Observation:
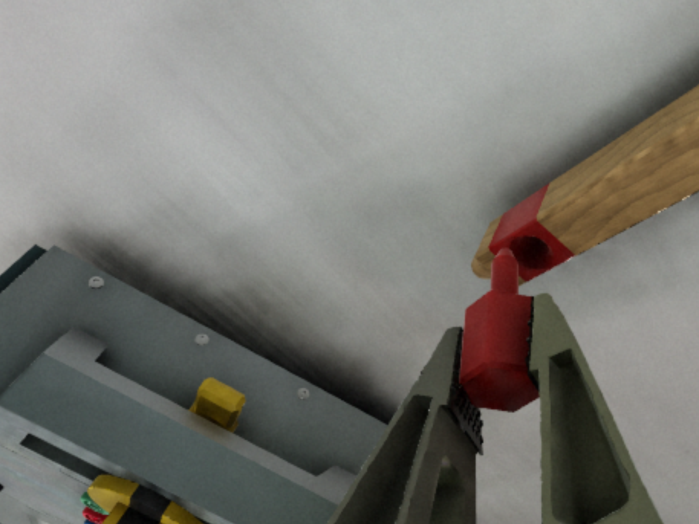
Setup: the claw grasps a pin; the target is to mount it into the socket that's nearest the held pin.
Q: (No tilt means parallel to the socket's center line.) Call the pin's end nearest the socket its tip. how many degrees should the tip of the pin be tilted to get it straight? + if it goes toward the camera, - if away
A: +6.7°

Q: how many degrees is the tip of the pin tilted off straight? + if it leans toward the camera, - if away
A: -6.7°

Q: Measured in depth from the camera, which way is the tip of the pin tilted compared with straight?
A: Away from the camera

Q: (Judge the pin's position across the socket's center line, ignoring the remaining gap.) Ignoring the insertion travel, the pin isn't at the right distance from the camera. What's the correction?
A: Move it farther from the camera.

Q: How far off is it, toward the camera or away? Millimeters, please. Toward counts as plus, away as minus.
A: +2.1 mm

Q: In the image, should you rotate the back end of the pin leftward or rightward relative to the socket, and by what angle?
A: Leftward, 14.5°

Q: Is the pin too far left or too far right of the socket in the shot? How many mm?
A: Left, 6.7 mm

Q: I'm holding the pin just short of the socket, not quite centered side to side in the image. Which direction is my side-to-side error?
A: Leftward.
